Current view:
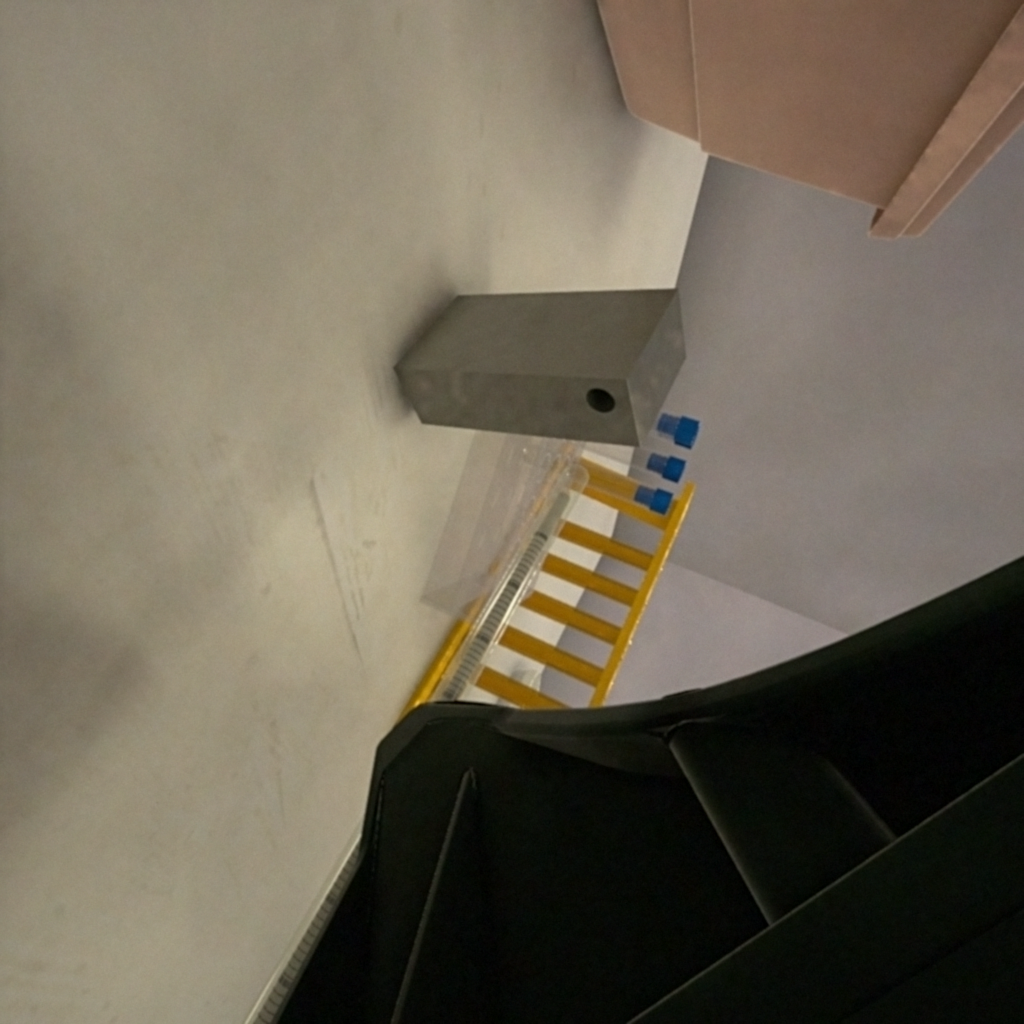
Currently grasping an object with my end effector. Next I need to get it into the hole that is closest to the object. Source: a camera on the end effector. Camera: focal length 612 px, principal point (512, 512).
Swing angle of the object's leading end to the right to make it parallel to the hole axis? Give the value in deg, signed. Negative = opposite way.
0
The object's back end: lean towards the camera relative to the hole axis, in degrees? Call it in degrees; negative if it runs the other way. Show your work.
Leading end at (579, 468)
50 mm back along its center line: (470, 661)
If it were straight, that would be at (475, 653)
The difference has a component of 12.5 px further from the camera
At about 1.62 px/mm, that's 12.5 / 1.62 = 7.7 mm
Its back end leans asin(7.7 / 50) = 9° that way, so its leading end points nearer to the camera
Answer: -9
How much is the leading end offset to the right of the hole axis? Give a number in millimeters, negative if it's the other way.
3.9
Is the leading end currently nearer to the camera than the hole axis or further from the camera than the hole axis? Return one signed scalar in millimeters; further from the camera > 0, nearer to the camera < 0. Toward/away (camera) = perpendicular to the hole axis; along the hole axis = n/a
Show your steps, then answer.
Leading end at (579, 468), hole at (600, 400)
Gap along the axis ≈ 27.9 mm
Pushed straight in, it lands at (622, 392)
Its miss has a component of 18.5 px nearer to the camera
Scale that way ≈ 2.82 px/mm
Offset = 18.5 / 2.82 = 6.6 mm
Answer: -6.6
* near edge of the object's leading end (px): (583, 463)
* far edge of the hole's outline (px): (595, 410)
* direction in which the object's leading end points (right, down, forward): [0.48, -0.79, 0.38]
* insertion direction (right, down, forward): [0.45, -0.73, 0.52]
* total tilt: 9°
